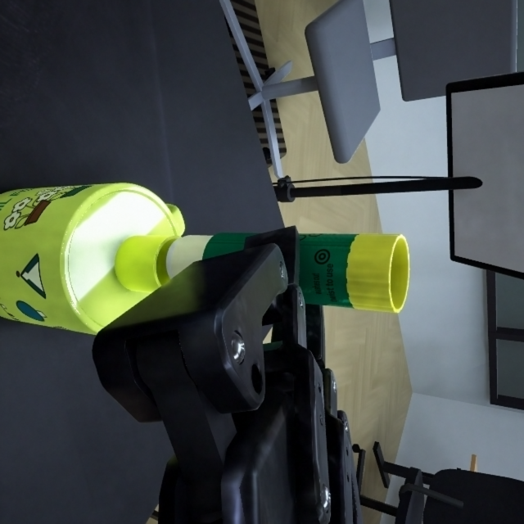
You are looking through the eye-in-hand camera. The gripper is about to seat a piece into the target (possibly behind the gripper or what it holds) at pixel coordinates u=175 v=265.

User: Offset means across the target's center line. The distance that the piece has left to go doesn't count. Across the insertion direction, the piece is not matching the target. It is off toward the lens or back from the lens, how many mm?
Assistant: Back from the lens, 1.6 mm.

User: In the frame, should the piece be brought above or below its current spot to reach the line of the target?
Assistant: Below

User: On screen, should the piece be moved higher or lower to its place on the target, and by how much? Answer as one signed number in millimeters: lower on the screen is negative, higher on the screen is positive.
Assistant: -2.2 mm
